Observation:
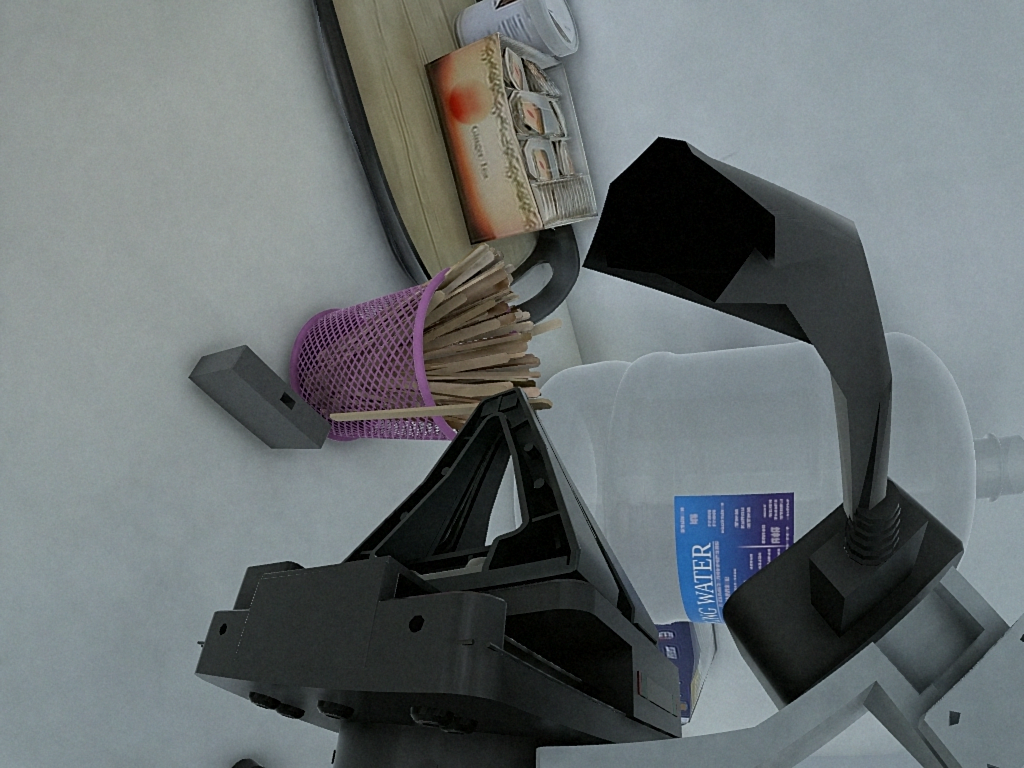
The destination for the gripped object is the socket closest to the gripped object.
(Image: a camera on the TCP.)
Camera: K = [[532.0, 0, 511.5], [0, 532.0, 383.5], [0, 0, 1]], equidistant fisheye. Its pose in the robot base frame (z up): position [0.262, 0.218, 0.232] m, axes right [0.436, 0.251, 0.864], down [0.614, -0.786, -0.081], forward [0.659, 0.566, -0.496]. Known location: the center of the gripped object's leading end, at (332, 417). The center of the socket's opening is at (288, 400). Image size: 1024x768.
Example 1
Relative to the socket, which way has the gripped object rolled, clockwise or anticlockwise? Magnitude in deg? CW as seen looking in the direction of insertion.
Hard to tell from this view: somewhere between 9.0 deg clockwise and 20.0 deg anticlockwise. I'd look again from closer, or from another side.
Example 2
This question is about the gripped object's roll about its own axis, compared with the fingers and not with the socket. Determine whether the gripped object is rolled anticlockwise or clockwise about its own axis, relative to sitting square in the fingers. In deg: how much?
Unclear from this view: somewhere between 1.0 deg clockwise and 28.0 deg anticlockwise. I'd look again from closer, or from another side.
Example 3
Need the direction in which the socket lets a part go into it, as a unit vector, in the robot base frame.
[0.00, 0.00, -1.00]
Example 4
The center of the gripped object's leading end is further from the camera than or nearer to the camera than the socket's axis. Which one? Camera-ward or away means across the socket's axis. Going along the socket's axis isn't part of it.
Further
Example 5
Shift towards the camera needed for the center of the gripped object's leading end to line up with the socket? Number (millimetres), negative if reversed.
6.0
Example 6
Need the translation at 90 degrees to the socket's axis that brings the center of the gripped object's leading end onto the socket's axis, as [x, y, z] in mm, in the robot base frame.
[-10.3, 3.1, 0.0]
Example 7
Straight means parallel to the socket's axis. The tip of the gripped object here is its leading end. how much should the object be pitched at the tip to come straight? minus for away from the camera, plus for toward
+5.9°
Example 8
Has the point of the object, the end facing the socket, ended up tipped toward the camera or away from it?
Away from it
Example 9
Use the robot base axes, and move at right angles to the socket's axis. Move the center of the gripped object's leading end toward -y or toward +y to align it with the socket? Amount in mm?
3.1 mm +y
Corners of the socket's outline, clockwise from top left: (284, 391), (296, 402), (291, 410), (279, 399)
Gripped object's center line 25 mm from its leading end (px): (368, 415)
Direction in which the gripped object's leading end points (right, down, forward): [-0.81, 0.08, 0.58]
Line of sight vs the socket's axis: 36.1 deg
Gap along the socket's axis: 23.5 mm
